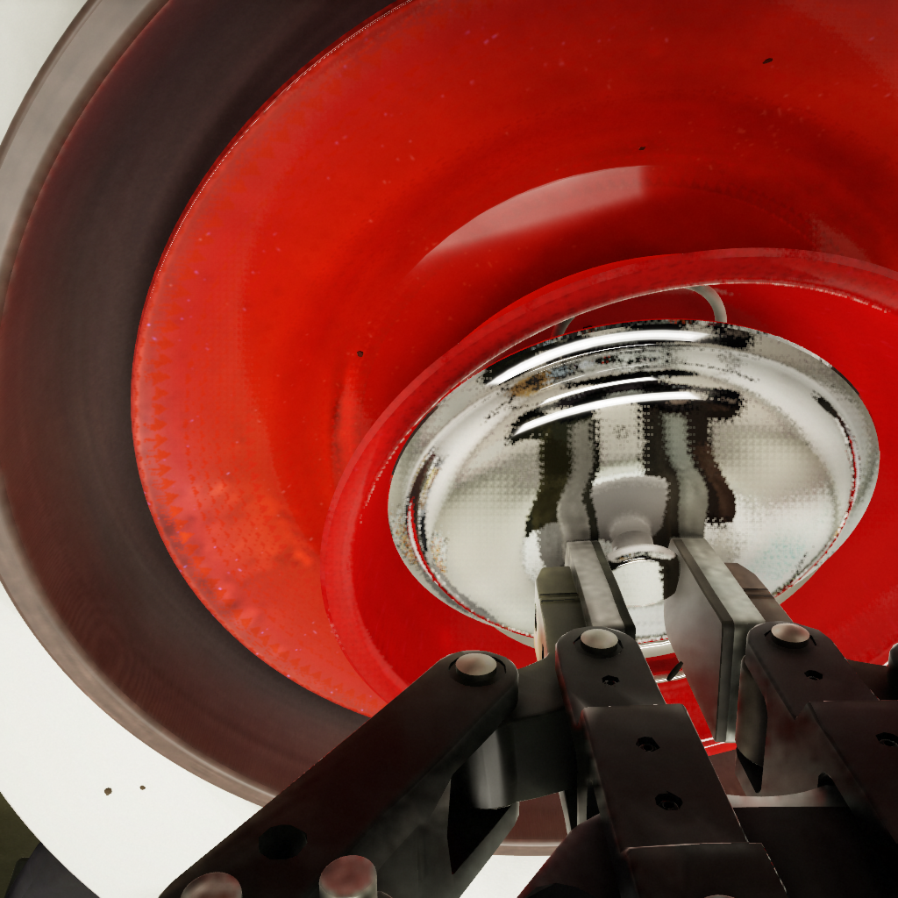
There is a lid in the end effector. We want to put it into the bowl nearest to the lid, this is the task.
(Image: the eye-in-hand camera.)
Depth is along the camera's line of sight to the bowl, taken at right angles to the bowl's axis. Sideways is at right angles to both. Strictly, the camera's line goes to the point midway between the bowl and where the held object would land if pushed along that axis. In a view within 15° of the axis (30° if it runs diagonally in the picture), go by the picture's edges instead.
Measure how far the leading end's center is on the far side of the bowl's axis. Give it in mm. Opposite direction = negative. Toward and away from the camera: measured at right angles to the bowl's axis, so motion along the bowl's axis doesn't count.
-33.3
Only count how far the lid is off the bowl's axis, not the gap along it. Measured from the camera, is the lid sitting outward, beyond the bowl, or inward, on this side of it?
Inward
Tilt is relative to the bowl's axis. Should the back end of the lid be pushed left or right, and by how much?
Right, 6°
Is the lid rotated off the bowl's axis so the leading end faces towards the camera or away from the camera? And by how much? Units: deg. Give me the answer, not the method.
6° towards
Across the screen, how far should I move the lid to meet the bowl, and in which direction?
4.3 mm to the right
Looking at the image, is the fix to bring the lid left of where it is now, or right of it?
The fix is to bring it right.
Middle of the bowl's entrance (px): [670, 574]
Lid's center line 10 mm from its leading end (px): [633, 548]
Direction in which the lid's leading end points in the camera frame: [-0.01, -0.72, 0.70]
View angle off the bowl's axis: 49°
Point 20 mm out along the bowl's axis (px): [695, 641]
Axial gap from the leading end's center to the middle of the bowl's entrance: 8.8 mm
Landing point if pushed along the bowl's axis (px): [615, 481]
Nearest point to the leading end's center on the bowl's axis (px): [680, 602]
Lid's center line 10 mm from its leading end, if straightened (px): [637, 543]
